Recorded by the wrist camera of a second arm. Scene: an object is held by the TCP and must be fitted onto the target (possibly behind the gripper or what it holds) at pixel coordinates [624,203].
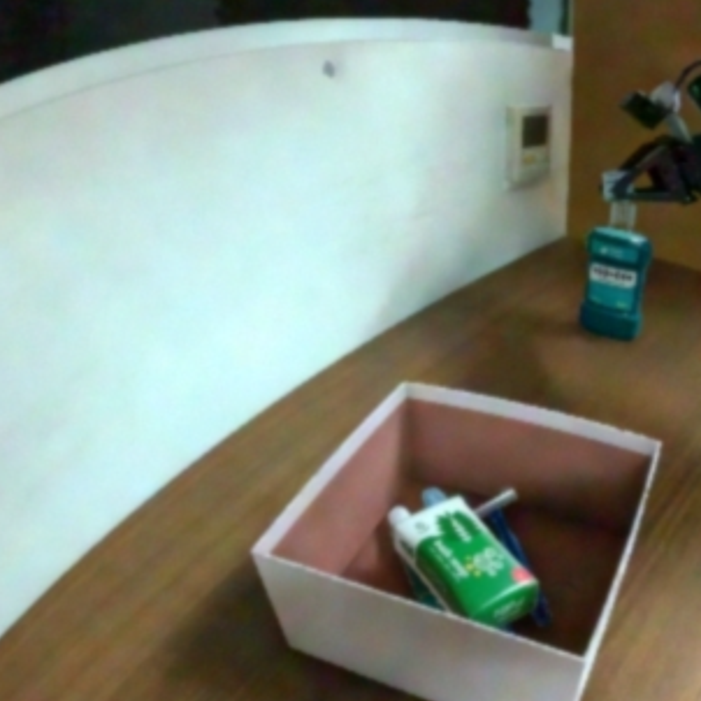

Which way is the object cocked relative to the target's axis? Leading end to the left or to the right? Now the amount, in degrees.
9 deg right
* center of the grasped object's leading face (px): (619, 200)
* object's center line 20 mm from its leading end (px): (618, 183)
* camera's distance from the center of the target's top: 72.7 cm
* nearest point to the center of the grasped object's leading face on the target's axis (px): (624, 201)
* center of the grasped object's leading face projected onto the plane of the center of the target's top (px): (619, 203)
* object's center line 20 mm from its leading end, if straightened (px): (621, 184)
